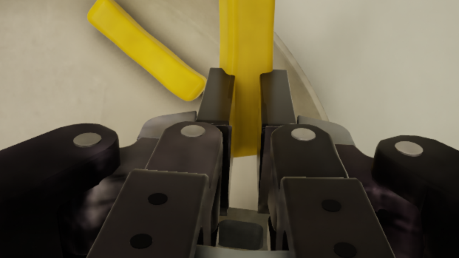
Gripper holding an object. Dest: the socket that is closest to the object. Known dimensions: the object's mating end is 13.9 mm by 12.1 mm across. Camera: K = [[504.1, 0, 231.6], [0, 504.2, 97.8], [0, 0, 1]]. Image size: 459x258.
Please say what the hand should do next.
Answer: Tilt the object's back end 7° to the right and 6° toward the viewer, pivoting on its leading end. Roll it 21° clockwise, as seen from its back end. Shift the object 3.6 mm to the right. Then push it straight in.
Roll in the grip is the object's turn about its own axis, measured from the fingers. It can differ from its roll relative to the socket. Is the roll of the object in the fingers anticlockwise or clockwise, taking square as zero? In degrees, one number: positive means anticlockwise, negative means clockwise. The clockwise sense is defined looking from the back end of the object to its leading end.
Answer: 23
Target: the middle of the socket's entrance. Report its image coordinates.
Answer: (240, 234)
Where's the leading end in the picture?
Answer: (241, 152)
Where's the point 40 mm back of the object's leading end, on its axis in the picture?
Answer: (246, 11)
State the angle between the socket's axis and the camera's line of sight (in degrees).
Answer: 51°
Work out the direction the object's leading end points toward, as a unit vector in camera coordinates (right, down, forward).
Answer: [-0.02, 0.95, 0.31]
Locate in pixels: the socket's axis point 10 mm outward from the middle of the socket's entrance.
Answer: (244, 208)
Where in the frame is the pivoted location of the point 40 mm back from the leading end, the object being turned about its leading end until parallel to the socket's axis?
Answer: (263, 16)
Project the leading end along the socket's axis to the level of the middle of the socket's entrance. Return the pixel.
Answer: (228, 232)
